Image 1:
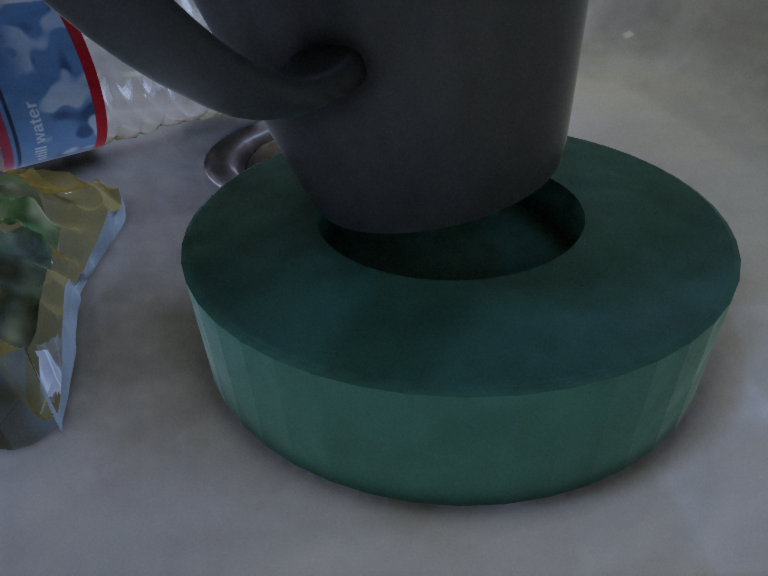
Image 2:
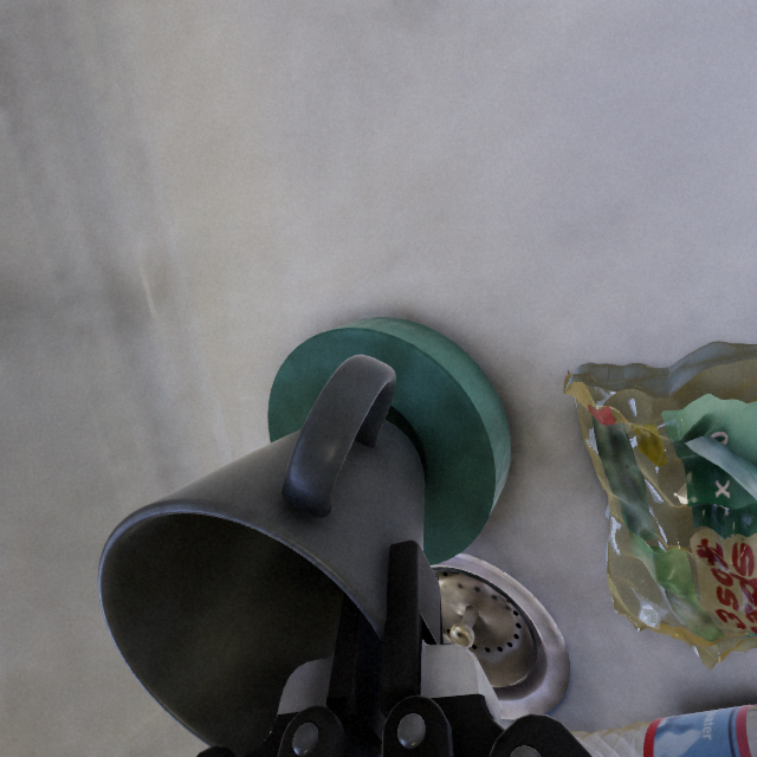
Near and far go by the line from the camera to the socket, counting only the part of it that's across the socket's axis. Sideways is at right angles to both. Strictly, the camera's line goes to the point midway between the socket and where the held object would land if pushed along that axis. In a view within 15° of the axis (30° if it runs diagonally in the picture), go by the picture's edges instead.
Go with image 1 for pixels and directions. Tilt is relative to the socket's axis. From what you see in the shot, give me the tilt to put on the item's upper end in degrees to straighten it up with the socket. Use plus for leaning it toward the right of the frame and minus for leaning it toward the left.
11°
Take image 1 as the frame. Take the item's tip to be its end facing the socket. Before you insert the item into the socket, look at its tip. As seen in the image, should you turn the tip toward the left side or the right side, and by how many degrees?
The left side, 11 degrees
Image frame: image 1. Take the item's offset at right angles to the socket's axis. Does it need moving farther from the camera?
No.
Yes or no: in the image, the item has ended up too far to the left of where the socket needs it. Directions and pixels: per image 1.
Yes
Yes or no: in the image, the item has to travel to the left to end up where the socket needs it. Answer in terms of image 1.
No
